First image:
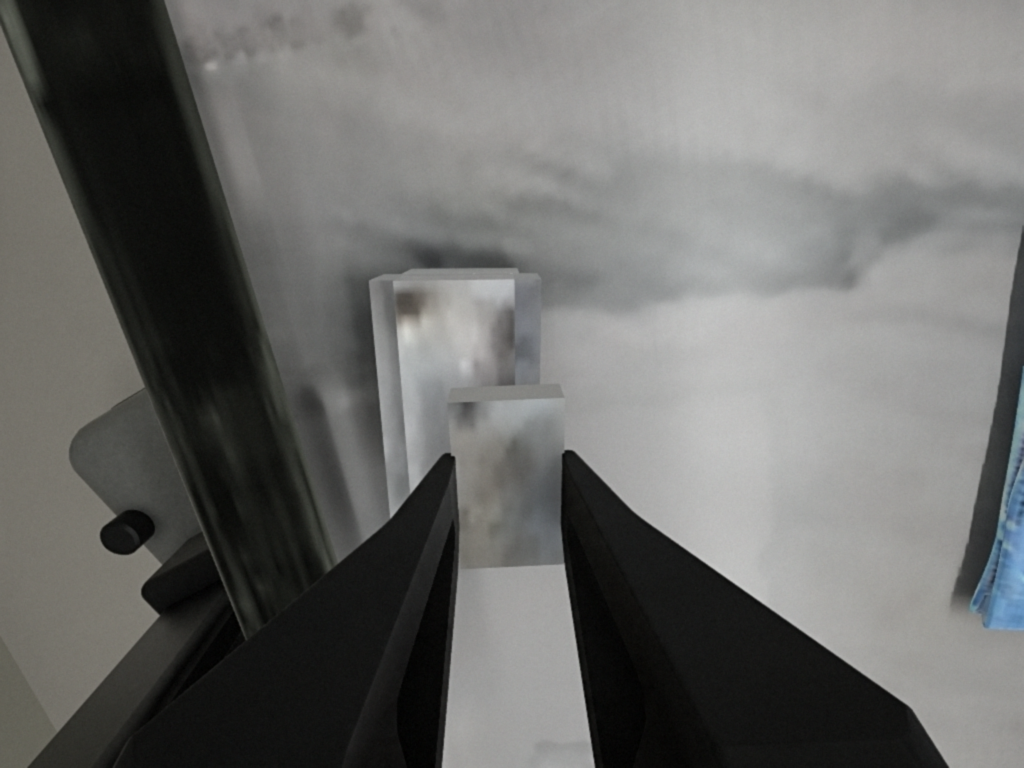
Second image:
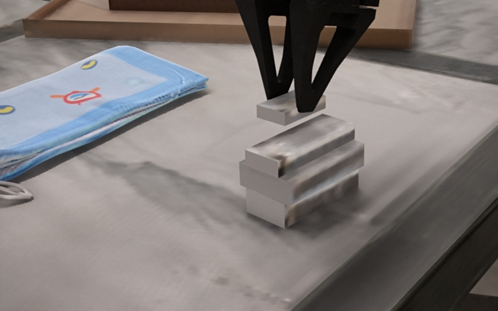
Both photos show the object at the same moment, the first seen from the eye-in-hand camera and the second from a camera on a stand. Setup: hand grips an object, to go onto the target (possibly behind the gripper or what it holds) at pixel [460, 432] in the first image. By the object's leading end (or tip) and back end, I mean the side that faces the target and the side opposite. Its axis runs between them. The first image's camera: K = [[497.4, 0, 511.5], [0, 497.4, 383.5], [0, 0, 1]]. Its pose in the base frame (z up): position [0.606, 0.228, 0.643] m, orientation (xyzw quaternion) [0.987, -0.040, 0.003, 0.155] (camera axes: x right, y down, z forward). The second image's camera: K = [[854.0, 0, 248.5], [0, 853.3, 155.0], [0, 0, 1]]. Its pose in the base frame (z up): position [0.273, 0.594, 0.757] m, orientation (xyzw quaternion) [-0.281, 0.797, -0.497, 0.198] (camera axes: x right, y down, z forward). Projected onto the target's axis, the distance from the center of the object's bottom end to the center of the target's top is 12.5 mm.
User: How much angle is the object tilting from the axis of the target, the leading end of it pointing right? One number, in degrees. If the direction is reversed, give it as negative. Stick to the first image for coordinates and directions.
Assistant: -0.9
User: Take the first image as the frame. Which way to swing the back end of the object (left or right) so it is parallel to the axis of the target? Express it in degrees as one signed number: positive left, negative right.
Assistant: 0.9
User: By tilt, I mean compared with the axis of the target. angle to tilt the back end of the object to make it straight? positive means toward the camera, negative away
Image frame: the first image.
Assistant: +1.5°
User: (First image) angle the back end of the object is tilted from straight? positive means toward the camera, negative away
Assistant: -1.5°
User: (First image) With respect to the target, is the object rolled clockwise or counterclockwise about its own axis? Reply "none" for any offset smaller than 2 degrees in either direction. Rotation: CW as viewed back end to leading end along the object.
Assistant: none
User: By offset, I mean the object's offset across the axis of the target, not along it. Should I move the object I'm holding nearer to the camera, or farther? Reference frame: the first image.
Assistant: I should move it nearer.
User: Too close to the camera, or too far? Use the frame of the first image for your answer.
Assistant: Too far.
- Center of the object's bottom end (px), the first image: [508, 468]
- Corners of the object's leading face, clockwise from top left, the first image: [450, 387], [559, 383], [559, 540], [462, 545]
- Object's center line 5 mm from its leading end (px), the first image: [508, 479]
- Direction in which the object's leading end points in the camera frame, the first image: [-0.03, -0.33, 0.94]
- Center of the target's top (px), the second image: [301, 136]
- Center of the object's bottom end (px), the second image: [291, 112]
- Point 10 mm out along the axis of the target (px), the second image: [301, 122]
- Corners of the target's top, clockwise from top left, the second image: [244, 149], [322, 113], [355, 123], [277, 162]
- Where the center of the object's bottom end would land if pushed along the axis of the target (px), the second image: [291, 129]
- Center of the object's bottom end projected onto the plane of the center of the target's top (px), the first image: [507, 446]
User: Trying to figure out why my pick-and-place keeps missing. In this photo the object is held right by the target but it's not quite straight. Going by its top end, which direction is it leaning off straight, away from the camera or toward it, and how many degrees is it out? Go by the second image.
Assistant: Away from the camera, 1.7°
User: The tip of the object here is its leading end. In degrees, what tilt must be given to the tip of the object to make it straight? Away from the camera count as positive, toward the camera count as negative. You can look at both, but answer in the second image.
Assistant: +1.7°
